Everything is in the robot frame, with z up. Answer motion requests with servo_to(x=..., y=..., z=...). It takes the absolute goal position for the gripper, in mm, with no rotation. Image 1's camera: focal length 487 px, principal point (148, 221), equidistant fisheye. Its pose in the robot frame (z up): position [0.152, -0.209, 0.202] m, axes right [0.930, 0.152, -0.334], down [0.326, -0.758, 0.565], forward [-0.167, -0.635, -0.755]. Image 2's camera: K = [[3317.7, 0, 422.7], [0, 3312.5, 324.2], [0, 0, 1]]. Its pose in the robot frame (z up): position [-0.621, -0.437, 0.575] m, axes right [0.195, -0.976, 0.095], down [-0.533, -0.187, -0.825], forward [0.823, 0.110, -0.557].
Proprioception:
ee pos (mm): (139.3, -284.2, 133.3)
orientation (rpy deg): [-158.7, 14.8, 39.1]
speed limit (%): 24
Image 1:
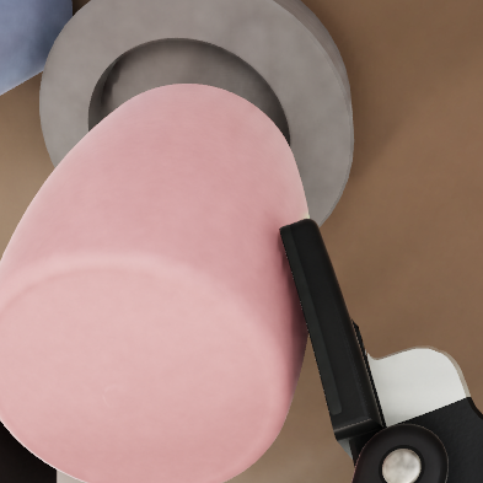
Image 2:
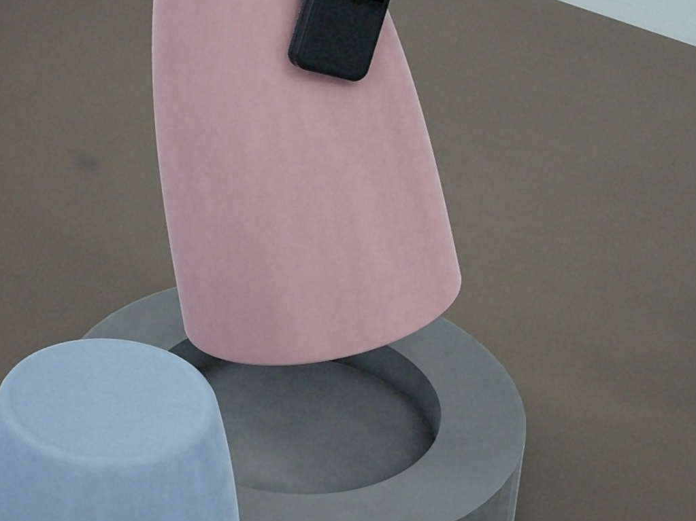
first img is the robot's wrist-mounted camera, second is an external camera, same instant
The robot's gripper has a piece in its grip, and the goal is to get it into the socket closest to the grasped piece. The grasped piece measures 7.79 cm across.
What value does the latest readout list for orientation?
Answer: [-158.7, 14.8, 39.1]
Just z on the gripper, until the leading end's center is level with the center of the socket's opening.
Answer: servo_to(x=139.3, y=-284.2, z=105.3)
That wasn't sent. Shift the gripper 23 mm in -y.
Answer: servo_to(x=139.3, y=-307.2, z=133.3)
